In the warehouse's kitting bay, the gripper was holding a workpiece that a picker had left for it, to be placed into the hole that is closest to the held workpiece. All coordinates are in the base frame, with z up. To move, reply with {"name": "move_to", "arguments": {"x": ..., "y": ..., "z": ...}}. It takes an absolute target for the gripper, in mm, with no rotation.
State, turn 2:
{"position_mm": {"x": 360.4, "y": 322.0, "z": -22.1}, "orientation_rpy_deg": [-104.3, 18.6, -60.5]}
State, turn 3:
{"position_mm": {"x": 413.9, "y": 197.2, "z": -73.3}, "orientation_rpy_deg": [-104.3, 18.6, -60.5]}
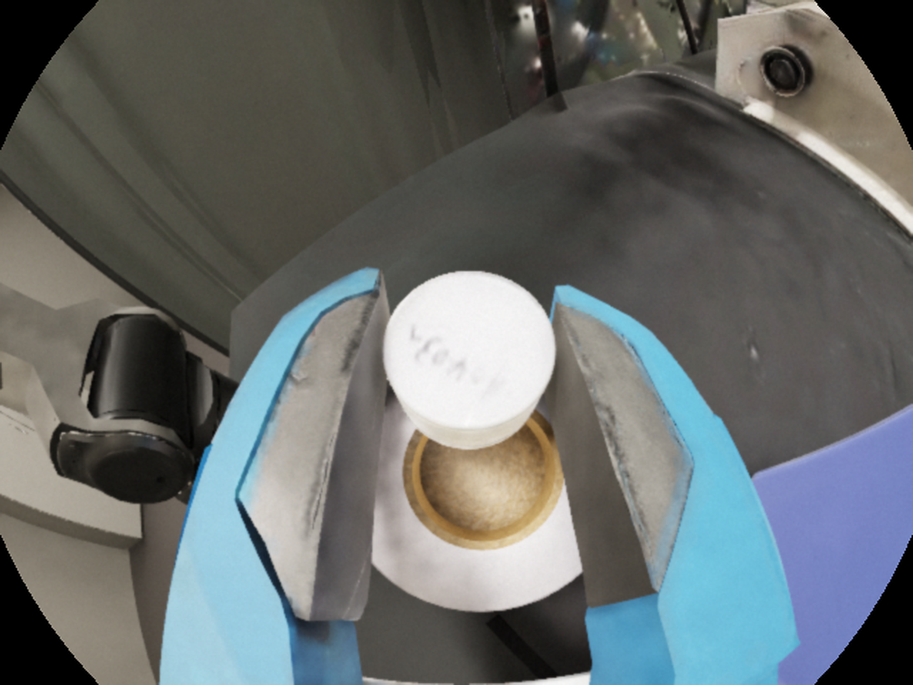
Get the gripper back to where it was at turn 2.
{"name": "move_to", "arguments": {"x": 360.4, "y": 322.0, "z": -22.1}}

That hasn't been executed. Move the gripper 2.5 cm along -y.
{"name": "move_to", "arguments": {"x": 413.9, "y": 172.2, "z": -73.3}}

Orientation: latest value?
[-104.3, 18.6, -60.5]
